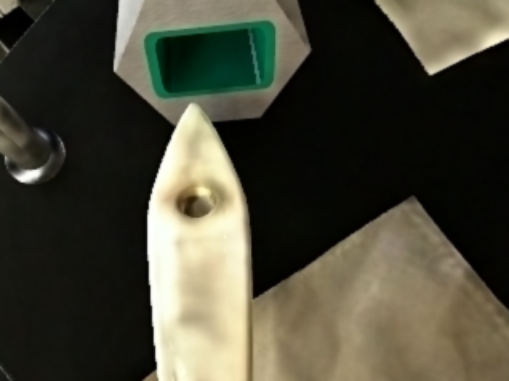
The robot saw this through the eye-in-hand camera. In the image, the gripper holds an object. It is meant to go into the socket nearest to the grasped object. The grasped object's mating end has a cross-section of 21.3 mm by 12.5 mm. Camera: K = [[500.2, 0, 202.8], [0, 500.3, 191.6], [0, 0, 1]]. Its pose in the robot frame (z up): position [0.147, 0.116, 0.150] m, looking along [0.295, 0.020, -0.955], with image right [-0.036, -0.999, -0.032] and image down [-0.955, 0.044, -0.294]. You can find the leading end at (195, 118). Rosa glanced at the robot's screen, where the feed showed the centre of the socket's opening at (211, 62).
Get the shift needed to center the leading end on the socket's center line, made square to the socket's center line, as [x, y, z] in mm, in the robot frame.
[3.2, -5.0, 8.9]
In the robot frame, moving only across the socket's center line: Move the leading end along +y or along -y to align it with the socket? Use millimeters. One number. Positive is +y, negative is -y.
-5
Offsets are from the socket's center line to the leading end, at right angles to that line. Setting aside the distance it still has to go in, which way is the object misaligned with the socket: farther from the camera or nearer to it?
Farther
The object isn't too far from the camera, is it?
Yes, it is.
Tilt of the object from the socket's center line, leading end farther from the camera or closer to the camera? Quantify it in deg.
closer, 1°
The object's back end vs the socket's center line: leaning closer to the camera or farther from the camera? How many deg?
farther, 1°
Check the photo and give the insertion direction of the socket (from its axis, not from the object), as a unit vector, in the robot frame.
[0.95, 0.03, -0.32]
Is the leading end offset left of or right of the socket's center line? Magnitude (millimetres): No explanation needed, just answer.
left, 5 mm
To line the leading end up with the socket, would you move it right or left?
right
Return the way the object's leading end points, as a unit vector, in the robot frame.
[0.95, 0.02, -0.30]
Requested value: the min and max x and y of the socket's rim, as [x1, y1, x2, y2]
[153, 26, 265, 94]
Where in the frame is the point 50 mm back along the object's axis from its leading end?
(205, 306)
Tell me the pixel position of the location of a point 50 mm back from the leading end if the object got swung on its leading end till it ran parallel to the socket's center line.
(206, 304)
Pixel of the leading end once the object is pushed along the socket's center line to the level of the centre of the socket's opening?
(193, 92)
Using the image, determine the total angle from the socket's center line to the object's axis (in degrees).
1°
